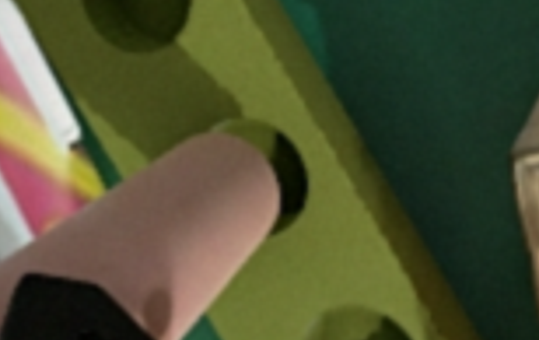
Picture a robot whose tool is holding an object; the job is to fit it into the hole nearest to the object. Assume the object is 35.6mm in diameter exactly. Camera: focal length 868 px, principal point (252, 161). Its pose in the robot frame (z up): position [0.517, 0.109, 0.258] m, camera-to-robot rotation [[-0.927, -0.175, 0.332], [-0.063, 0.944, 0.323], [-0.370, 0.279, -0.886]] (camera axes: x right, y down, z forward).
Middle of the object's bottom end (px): (220, 192)
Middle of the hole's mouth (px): (248, 179)
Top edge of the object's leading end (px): (220, 131)
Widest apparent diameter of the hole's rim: 126 px
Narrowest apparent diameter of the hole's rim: 110 px
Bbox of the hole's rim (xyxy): [192, 118, 307, 237]
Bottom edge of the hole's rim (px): (248, 237)
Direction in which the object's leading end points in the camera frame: [0.29, -0.26, 0.92]
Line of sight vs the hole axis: 28 degrees
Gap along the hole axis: 18 mm
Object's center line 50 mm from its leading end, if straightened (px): (135, 258)
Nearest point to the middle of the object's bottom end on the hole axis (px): (225, 197)
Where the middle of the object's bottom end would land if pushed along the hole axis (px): (244, 173)

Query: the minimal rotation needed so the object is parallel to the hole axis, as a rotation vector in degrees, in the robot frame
[-2, 5, 0]

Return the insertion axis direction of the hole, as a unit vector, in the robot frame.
[0.00, 0.00, -1.00]

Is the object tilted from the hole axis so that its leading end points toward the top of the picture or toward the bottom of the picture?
Down

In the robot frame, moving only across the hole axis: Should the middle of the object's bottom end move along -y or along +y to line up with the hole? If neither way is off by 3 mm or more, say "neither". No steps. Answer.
neither

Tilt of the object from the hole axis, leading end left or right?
Left

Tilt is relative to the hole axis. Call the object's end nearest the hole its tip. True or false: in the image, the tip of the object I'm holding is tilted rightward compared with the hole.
False
